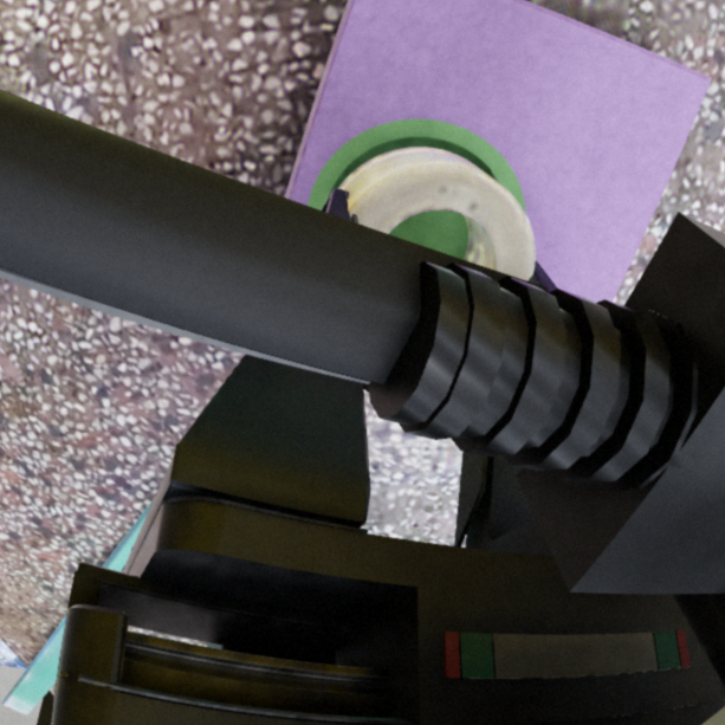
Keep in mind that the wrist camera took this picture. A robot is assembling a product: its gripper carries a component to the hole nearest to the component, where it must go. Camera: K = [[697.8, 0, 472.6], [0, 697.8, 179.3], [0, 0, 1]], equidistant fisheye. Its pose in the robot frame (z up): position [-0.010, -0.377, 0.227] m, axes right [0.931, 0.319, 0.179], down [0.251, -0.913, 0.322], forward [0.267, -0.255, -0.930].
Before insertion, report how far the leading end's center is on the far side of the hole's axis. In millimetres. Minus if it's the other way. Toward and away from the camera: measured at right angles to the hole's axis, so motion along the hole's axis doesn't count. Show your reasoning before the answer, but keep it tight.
Leading end at (415, 239), hole at (417, 226)
Gap along the axis ≈ 13.8 mm
Pushed straight in, it lands at (409, 216)
Its miss has a component of 12.1 px towards the camera
Scale that way ≈ 3.88 px/mm
Offset = 12.1 / 3.88 = 3.1 mm
So: -3.1
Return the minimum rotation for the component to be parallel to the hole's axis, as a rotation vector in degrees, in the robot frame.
[6, -6, 0]
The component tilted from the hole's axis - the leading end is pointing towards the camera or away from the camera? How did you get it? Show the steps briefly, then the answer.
Leading end at (415, 239)
10 mm back along its center line: (426, 255)
If it were straight, that would be at (420, 259)
The difference has a component of 1.6 px towards the camera
At about 4.38 px/mm, that's 1.6 / 4.38 = 0.4 mm
Its tail end leans asin(0.4 / 10) = 2° that way, so its leading end points away from the camera
So: away
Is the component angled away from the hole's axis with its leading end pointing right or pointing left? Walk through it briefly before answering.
Leading end at (415, 239)
10 mm back along its center line: (426, 255)
If it were straight, that would be at (420, 259)
The difference has a component of 6.8 px right
At about 4.87 px/mm, that's 6.8 / 4.87 = 1.4 mm
Its tail end leans asin(1.4 / 10) = 8° that way, so its leading end points left
So: left
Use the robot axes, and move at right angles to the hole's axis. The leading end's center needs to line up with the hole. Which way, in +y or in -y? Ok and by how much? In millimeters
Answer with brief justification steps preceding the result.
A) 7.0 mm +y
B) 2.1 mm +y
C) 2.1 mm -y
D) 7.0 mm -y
Move right ≈ 1.2 mm, along [0.86, 0.51, 0.00]
Move away from the camera ≈ 3.1 mm, along [0.51, -0.86, 0.00]
y: 1.2 × 0.51 + 3.1 × -0.86 = -2.1 mm
So: C
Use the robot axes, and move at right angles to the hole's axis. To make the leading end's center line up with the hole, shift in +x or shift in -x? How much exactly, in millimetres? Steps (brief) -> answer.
Move right ≈ 1.2 mm, along [0.86, 0.51, 0.00]
Move away from the camera ≈ 3.1 mm, along [0.51, -0.86, 0.00]
x: 1.2 × 0.86 + 3.1 × 0.51 = 2.6 mm
So: +x, 2.6 mm
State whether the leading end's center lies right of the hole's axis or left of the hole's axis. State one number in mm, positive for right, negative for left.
-1.2
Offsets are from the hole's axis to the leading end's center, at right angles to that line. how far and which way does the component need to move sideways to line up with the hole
1.2 mm right
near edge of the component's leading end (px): (391, 149)
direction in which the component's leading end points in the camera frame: [-0.30, -0.25, 0.92]
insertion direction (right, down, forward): [-0.18, -0.32, 0.93]
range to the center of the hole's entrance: 16.6 cm
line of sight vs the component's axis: 24 deg
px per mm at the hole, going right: 4.2
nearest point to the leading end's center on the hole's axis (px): (424, 250)
